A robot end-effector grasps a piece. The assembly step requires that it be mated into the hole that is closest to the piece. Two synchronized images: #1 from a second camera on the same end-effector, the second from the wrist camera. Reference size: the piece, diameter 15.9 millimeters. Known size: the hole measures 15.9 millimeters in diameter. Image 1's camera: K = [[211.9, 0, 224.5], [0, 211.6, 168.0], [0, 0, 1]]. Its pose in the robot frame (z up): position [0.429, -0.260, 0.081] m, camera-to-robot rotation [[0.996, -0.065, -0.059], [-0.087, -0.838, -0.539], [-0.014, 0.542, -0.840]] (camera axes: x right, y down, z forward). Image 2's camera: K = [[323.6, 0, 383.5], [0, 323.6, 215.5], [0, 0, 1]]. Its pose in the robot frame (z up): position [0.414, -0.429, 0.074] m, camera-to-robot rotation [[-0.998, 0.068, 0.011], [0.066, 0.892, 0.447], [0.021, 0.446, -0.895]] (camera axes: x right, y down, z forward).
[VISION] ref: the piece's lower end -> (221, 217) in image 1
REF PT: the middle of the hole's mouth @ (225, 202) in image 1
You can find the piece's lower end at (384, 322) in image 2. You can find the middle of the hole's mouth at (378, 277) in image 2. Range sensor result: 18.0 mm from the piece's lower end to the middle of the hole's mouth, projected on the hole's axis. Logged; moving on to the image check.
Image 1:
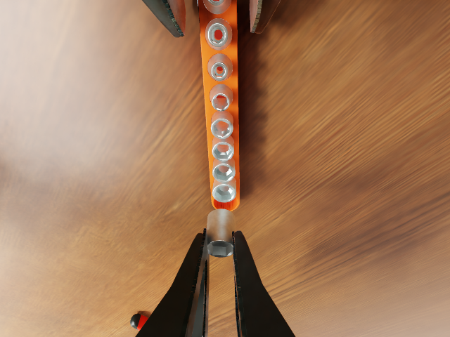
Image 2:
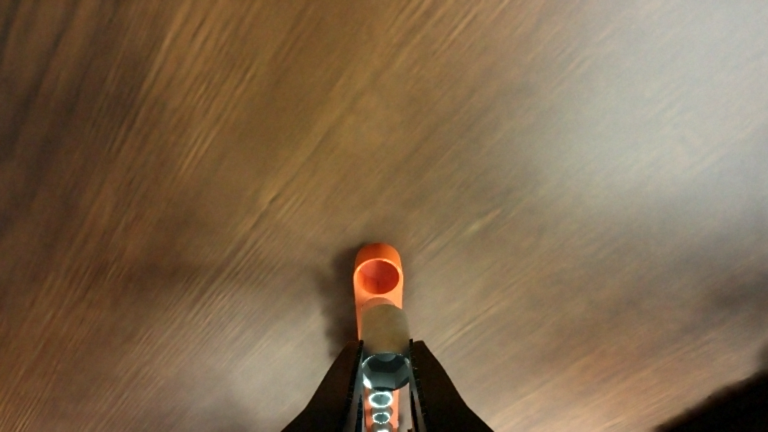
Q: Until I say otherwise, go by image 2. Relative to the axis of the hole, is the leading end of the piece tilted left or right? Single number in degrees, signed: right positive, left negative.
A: -0.1
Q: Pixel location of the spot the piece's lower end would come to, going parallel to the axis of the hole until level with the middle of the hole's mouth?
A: (383, 287)
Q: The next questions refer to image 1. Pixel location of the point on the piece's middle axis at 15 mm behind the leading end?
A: (220, 240)
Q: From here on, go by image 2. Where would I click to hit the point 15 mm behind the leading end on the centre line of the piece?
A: (386, 357)
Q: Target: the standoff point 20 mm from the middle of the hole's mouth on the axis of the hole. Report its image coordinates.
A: (378, 316)
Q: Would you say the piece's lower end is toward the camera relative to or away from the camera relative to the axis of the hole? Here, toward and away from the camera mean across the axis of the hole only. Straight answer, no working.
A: Away
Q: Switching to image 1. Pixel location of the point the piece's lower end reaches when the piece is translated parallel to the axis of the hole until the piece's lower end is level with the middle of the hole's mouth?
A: (222, 197)
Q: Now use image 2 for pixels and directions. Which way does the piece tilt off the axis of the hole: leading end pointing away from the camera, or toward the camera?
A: Away
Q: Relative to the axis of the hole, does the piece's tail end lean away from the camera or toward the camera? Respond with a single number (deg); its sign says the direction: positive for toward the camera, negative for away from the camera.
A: +4.6
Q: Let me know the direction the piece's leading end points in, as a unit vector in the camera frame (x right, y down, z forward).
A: [-0.02, -0.37, 0.93]
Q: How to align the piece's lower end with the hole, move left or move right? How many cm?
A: 0.2 cm left
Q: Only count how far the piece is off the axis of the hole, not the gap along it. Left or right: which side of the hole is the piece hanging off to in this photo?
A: right
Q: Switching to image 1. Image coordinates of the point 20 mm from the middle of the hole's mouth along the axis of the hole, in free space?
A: (225, 225)
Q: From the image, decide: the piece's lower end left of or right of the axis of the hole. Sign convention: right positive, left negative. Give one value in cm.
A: -0.2
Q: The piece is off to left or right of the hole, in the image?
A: Left
